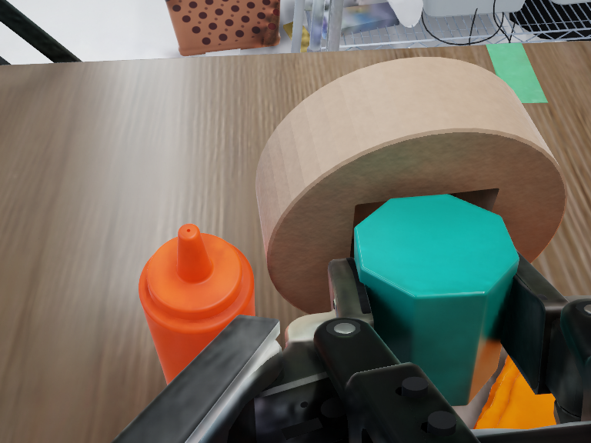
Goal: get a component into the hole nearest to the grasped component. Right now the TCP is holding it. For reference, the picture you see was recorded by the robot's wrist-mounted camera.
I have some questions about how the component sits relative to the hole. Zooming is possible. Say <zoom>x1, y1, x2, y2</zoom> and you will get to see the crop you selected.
<zoom>230, 60, 590, 420</zoom>
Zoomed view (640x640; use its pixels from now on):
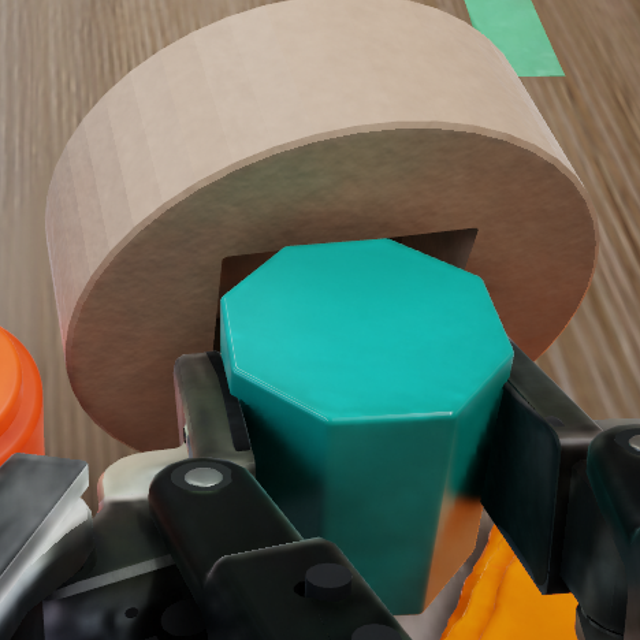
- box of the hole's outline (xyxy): [206, 227, 479, 416]
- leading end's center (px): (328, 342)
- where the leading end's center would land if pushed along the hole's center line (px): (310, 291)
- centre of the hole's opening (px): (332, 329)
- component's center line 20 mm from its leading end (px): (356, 431)
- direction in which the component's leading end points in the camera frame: [-0.05, -0.60, 0.80]
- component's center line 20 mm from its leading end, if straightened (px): (365, 449)
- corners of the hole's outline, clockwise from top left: (222, 257), (479, 227), (422, 388), (206, 416)
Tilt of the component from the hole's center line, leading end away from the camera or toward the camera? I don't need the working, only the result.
away
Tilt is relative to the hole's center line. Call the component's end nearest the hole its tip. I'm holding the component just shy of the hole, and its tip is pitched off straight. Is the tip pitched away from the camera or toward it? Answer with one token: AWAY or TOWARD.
AWAY
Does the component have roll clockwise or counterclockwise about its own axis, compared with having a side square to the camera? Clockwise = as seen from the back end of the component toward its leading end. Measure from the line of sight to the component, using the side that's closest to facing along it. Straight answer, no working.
clockwise
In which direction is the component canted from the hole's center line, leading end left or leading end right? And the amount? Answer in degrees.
1.1° right
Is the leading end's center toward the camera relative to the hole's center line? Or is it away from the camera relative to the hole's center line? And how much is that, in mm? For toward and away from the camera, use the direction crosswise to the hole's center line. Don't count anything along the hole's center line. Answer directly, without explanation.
12.0 mm toward
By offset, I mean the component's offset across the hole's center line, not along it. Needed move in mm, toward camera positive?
-12.0 mm
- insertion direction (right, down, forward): [-0.15, -0.75, 0.64]
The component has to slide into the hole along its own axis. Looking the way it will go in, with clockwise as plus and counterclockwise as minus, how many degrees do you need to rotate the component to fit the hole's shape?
+2.0°
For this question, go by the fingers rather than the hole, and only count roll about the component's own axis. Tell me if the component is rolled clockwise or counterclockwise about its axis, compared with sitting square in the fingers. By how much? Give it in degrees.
0.2° counterclockwise
